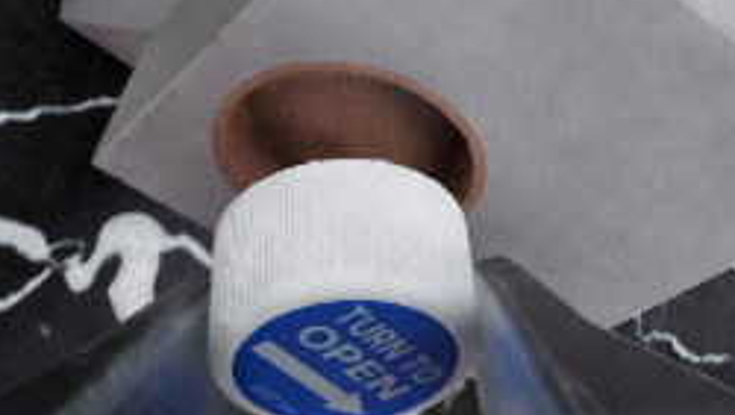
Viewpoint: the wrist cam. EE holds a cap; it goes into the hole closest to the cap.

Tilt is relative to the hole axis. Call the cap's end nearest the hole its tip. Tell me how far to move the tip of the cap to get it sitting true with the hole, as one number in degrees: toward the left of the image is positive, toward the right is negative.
-12°

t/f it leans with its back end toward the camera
true

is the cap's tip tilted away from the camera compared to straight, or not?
yes

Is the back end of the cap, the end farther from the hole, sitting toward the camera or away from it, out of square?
Toward the camera

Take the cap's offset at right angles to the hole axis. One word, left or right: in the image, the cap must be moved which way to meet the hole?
left

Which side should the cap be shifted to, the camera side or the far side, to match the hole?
The camera side, 6.1 mm.

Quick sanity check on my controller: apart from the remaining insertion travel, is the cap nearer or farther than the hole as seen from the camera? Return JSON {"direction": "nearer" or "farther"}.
{"direction": "farther"}
